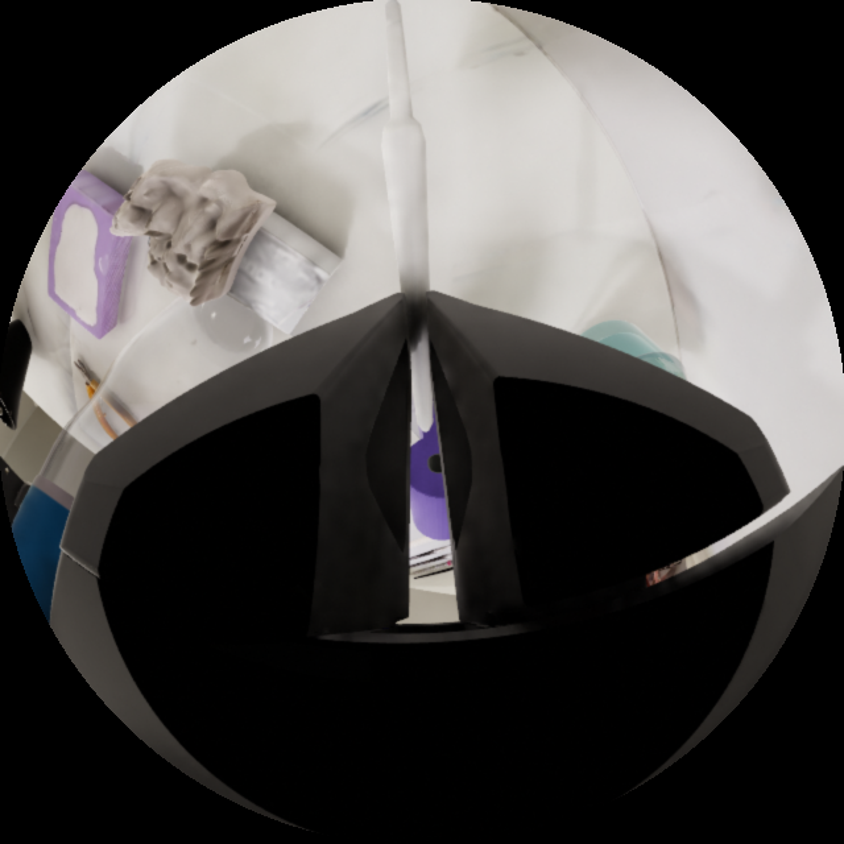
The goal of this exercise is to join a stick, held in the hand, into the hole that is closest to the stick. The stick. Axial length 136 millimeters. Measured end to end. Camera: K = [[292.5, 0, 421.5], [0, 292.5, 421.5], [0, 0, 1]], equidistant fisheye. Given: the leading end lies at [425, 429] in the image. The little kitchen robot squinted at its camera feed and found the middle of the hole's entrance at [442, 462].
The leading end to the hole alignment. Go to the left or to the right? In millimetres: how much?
Right, 5.8 mm

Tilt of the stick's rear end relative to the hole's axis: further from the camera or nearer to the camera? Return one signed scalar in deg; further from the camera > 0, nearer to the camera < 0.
2

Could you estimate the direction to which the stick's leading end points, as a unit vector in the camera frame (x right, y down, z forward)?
[0.06, 0.72, 0.69]

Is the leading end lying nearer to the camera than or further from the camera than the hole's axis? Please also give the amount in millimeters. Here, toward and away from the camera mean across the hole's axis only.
Further, 1.0 mm

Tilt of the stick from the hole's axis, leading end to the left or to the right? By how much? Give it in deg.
0 degrees
